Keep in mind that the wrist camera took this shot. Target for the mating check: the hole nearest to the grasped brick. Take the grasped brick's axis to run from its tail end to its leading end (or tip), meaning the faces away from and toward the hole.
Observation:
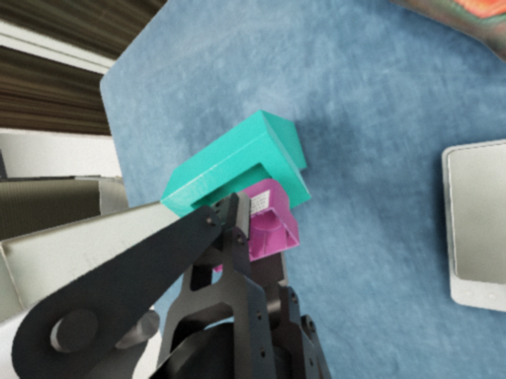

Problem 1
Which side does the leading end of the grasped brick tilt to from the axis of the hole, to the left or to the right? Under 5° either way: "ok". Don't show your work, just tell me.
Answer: right
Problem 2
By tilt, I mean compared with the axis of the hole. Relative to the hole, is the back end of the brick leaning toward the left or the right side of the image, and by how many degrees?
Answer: Toward the left side, 10 degrees
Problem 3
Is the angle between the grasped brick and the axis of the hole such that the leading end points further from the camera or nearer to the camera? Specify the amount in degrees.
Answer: further, 3°
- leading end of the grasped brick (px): x=248, y=205
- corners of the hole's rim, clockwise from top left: x=189, y=205, x=260, y=161, x=283, y=192, x=217, y=229
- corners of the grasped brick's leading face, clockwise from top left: x=206, y=207, x=273, y=174, x=293, y=203, x=227, y=231
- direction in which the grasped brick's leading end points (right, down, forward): [0.11, -0.55, 0.83]
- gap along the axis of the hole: 0.0062 m
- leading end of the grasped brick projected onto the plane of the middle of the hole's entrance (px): x=248, y=200
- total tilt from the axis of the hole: 11°
